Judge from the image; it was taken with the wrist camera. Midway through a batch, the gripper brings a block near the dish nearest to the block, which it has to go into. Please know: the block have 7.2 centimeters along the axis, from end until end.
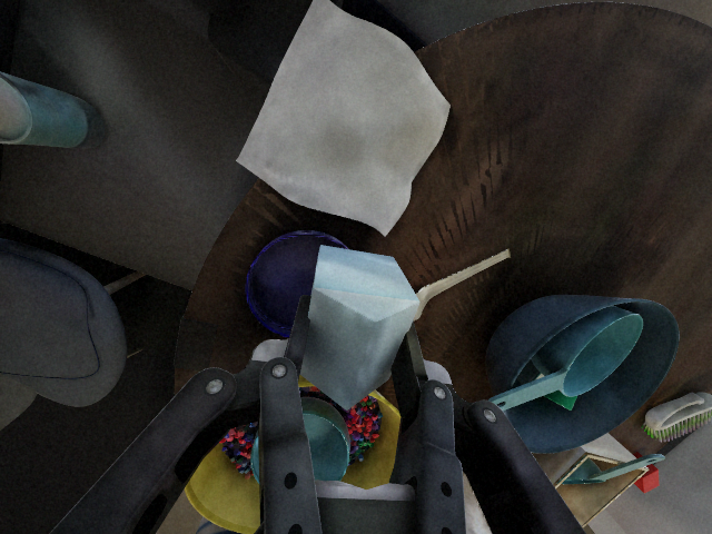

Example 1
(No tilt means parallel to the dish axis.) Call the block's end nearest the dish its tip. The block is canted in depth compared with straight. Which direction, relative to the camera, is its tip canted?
Toward the camera
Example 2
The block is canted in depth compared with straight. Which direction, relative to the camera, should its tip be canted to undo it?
Away from the camera
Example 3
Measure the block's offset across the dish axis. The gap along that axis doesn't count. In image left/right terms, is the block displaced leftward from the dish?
No
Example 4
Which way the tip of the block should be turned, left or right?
It should be turned to the left.
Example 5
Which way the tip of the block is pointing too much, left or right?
It points too much to the right.
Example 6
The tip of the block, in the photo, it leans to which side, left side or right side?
right
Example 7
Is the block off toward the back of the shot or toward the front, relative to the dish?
Toward the front
